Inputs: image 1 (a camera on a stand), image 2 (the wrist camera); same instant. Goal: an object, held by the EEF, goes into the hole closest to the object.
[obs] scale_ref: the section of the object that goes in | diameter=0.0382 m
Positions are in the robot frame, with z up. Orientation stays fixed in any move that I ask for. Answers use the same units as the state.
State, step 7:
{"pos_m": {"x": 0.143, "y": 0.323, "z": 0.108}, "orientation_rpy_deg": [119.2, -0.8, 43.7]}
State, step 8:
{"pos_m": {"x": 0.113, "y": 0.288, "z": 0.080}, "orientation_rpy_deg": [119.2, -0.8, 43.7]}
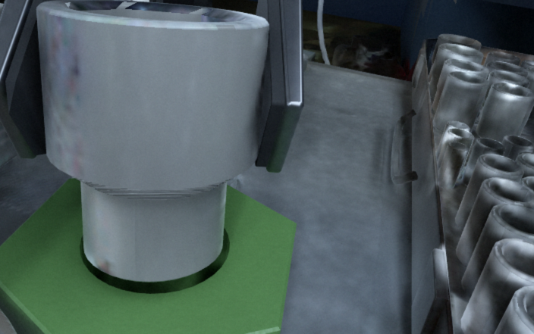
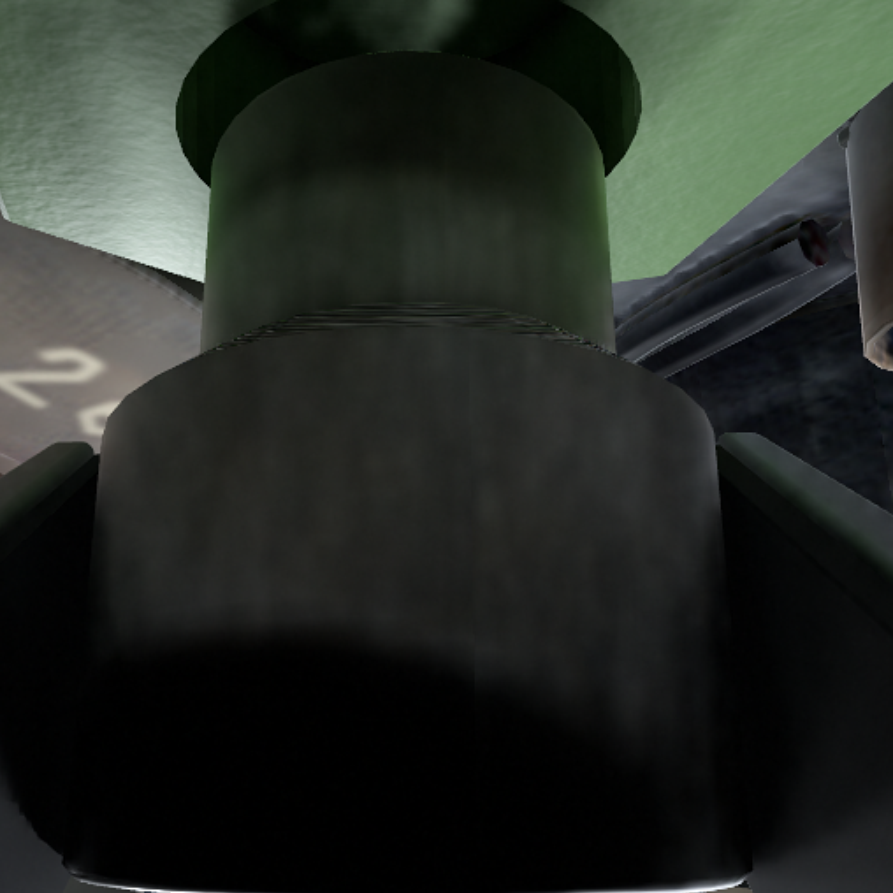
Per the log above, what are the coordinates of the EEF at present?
{"x": 0.113, "y": 0.288, "z": 0.080}

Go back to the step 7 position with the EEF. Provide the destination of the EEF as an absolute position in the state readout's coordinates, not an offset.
{"x": 0.143, "y": 0.323, "z": 0.108}

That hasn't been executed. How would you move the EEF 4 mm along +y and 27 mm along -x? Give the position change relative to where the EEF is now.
{"x": -0.027, "y": 0.004, "z": 0.000}

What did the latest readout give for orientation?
[119.2, -0.8, 43.7]

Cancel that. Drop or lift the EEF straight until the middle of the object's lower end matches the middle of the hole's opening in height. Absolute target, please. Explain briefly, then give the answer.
Now at {"x": 0.113, "y": 0.288, "z": 0.080}
Move by {"x": 0.000, "y": 0.000, "z": -0.003}
x: 0.113 + 0.000 = 0.113
y: 0.288 + 0.000 = 0.288
z: 0.080 - 0.003 = 0.077
So: {"x": 0.113, "y": 0.288, "z": 0.077}
